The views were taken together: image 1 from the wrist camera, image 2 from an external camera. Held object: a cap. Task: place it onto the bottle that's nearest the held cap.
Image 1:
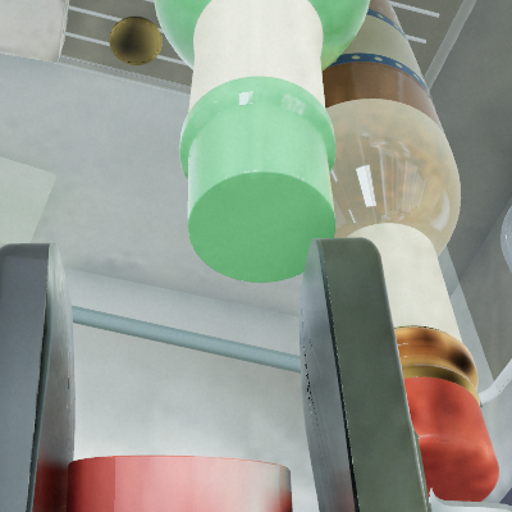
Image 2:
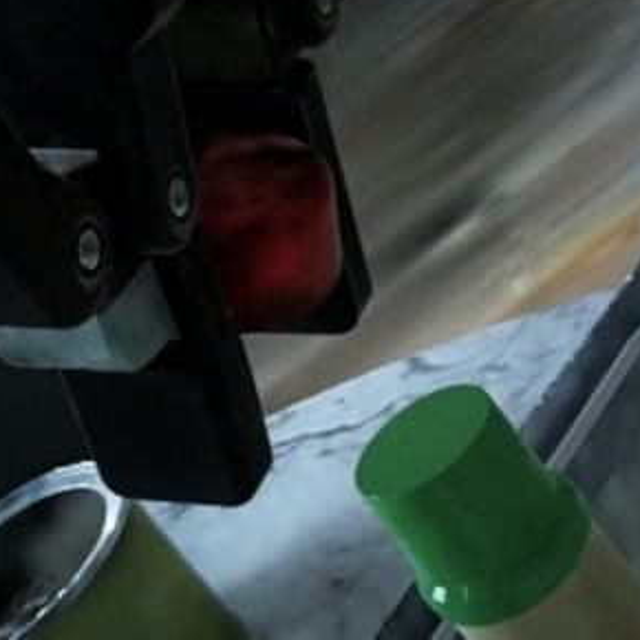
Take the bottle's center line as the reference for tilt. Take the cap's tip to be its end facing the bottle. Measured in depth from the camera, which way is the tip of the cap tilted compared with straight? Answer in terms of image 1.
Toward the camera
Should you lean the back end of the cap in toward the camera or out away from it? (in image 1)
toward
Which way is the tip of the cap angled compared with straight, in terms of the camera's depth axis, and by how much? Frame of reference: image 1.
Toward the camera, 28.9°
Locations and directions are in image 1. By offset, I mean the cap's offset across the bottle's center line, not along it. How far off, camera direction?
2 mm too far from the camera.
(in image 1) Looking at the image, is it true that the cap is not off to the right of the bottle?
Yes
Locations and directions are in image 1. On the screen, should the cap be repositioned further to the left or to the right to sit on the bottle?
It should be repositioned further to the right.
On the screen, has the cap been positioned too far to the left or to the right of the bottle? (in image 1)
It has been positioned too far to the left.
